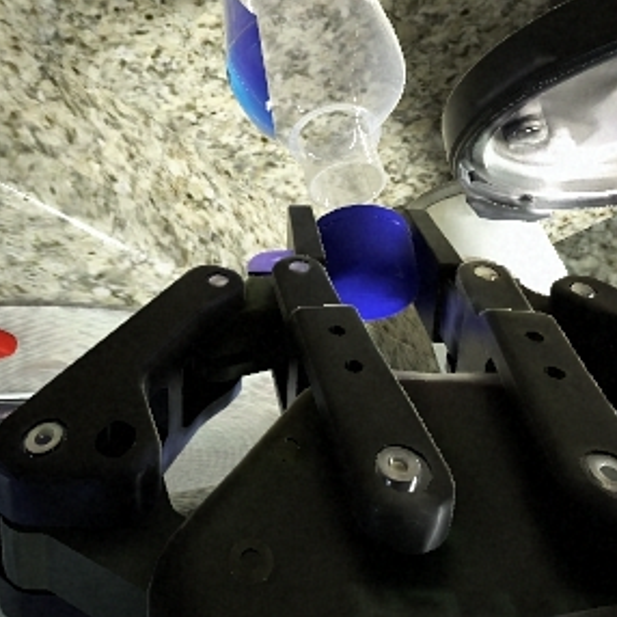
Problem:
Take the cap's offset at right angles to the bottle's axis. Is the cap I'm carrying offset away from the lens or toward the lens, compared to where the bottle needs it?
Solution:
It's offset away from the lens.

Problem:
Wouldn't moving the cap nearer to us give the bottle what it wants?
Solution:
Yes

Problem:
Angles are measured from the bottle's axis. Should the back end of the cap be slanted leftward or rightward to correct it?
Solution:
It should be slanted rightward.

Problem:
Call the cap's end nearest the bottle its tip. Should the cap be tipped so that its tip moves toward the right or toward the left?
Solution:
Its tip should move toward the left.

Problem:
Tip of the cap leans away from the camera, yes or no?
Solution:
Yes

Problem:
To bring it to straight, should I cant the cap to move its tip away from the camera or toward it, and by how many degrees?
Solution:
Tip toward the camera, 4°

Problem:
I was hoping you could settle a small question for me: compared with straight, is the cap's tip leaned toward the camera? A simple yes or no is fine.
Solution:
No
